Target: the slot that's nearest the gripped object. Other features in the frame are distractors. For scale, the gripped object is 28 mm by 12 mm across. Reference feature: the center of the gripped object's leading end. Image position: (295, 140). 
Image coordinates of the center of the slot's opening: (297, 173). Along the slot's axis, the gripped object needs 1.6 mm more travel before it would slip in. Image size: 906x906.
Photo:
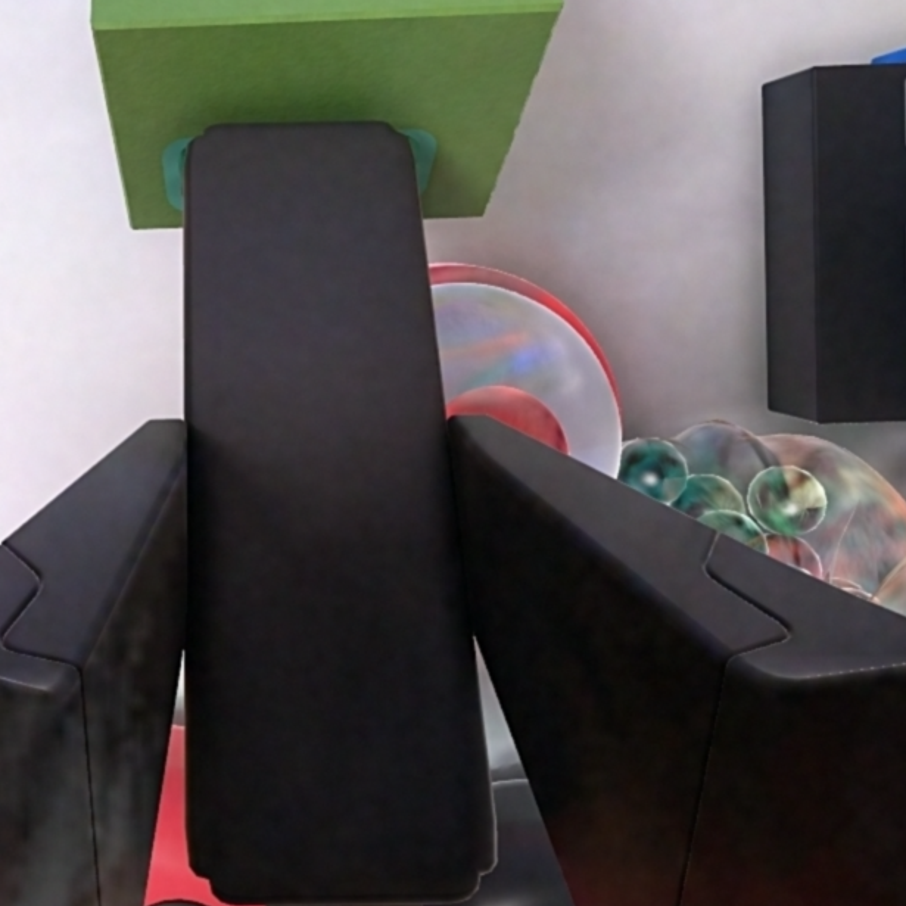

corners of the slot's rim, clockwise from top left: (176, 143), (424, 133), (408, 201), (183, 209)
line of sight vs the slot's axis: 55.5°
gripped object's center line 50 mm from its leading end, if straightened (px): (324, 534)
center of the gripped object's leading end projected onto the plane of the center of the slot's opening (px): (294, 129)
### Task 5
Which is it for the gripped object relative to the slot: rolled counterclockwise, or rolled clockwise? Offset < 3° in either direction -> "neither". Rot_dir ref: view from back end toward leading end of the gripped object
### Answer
neither
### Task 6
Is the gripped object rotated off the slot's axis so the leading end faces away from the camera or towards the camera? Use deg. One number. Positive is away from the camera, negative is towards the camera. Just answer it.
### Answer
-1.1
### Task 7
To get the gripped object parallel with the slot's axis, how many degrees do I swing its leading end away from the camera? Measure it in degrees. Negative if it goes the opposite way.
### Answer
1.1
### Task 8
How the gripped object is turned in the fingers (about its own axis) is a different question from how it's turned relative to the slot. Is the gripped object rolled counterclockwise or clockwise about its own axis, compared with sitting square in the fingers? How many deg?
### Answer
clockwise, 0.1°
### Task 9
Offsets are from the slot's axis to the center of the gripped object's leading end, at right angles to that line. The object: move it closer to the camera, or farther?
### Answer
Farther
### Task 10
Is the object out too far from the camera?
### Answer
No
